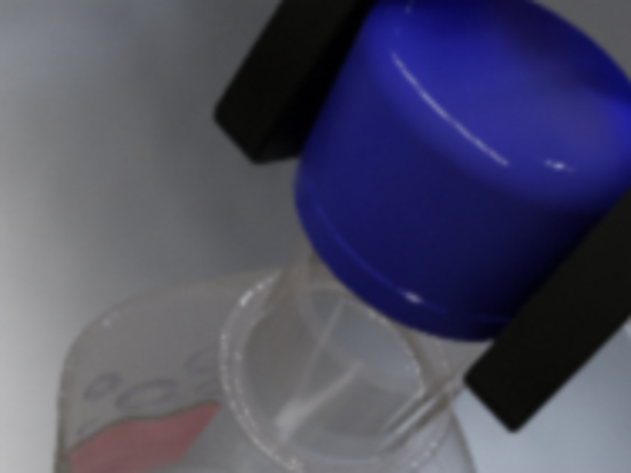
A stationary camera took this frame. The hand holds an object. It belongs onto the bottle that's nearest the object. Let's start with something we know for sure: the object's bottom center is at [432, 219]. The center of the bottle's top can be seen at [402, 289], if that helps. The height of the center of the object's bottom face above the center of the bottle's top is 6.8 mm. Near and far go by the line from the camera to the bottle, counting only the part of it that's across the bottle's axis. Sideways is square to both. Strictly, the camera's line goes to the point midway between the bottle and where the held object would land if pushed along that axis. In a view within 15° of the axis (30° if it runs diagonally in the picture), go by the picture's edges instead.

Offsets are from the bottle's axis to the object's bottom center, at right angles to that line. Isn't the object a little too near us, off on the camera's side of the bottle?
No
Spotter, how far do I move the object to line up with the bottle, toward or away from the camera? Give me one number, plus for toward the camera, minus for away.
+4.6 mm
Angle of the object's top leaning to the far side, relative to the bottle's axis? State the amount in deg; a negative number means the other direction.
6
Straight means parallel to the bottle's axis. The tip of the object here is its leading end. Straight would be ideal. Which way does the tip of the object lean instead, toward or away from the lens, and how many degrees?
Toward the lens, 6°
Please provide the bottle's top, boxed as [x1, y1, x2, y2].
[291, 194, 504, 395]
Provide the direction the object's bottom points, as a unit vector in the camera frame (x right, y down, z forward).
[-0.30, 0.65, 0.69]
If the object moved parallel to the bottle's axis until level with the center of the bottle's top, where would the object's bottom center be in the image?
[407, 253]
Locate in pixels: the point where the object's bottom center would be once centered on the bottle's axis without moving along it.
[427, 255]
